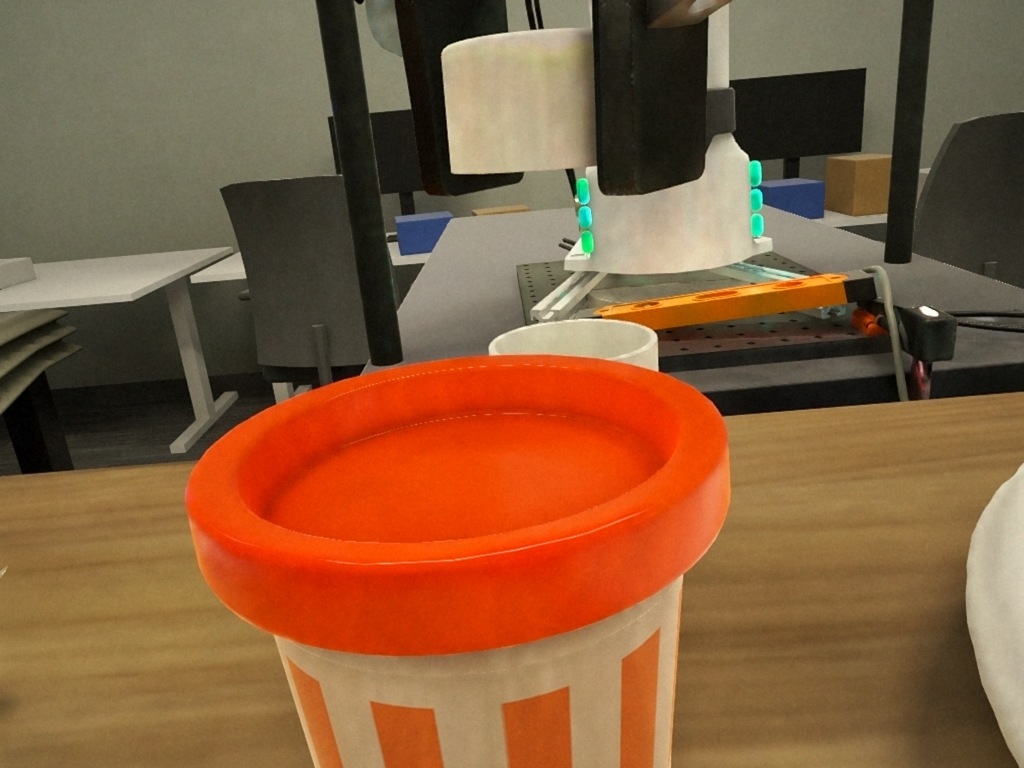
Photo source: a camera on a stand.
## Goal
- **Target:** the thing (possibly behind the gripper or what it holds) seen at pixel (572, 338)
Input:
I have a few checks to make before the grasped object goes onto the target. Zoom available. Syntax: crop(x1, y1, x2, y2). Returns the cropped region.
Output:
crop(380, 20, 900, 540)
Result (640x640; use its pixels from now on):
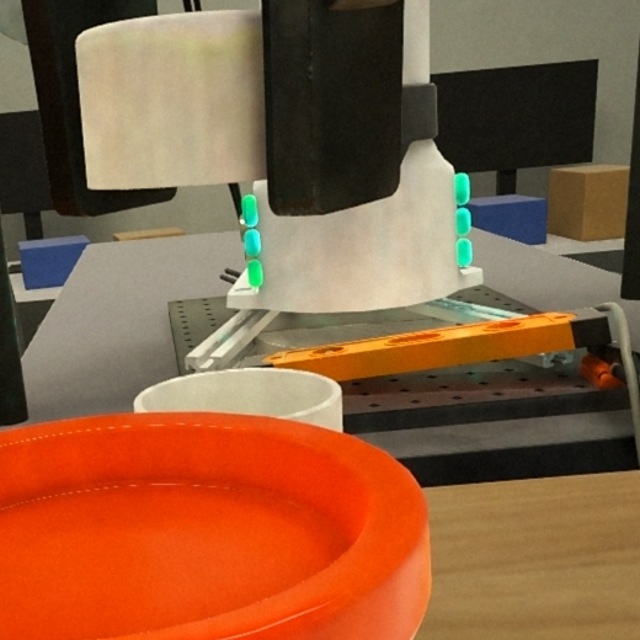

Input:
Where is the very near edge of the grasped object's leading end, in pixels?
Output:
(204, 186)

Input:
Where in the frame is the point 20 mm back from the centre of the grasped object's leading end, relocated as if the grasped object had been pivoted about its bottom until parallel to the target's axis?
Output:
(194, 24)

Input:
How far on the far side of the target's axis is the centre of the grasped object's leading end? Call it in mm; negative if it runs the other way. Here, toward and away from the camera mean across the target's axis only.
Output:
+5.9

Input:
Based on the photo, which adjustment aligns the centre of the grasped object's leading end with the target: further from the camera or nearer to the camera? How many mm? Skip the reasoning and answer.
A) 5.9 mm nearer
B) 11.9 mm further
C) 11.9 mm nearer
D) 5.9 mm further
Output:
A

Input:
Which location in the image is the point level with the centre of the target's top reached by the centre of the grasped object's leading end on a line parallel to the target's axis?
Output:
(218, 382)

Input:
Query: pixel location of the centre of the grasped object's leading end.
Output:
(205, 180)

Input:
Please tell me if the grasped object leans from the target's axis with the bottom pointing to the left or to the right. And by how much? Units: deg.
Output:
Left, 1°

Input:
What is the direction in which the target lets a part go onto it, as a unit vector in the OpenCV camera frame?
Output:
[0.09, 0.94, 0.33]

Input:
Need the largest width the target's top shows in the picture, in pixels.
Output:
207 px

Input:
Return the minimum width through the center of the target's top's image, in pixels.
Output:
57 px

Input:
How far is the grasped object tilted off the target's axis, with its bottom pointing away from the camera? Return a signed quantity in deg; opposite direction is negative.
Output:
-1

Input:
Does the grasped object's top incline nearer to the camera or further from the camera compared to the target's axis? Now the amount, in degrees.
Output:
Further, 1°

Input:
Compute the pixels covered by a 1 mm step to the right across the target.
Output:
7.0

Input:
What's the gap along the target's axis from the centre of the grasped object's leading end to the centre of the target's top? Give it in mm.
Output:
29.2 mm

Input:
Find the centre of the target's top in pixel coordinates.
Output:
(236, 392)
